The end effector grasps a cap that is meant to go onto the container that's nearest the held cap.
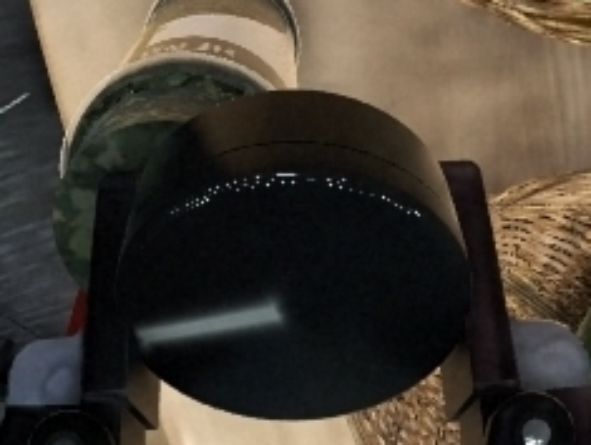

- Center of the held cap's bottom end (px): (292,228)
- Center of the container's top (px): (171,235)
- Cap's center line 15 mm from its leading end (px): (293,297)
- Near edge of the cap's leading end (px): (318,89)
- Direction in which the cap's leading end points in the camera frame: [0.00, -0.64, 0.77]
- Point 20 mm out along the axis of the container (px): (154,307)
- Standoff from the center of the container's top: 0.0055 m
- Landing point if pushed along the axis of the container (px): (292,211)
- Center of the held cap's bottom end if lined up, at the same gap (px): (167,253)

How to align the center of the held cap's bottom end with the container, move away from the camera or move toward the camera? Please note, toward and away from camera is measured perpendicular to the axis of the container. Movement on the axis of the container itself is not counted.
Away

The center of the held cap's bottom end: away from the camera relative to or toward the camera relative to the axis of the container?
Toward

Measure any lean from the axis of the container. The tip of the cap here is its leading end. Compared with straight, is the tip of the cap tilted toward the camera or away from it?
The tip is tilted 9° toward the camera.

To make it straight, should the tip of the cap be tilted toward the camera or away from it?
The tip should be tilted 9° away from the camera.

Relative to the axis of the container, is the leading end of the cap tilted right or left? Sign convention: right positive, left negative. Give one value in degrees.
-1
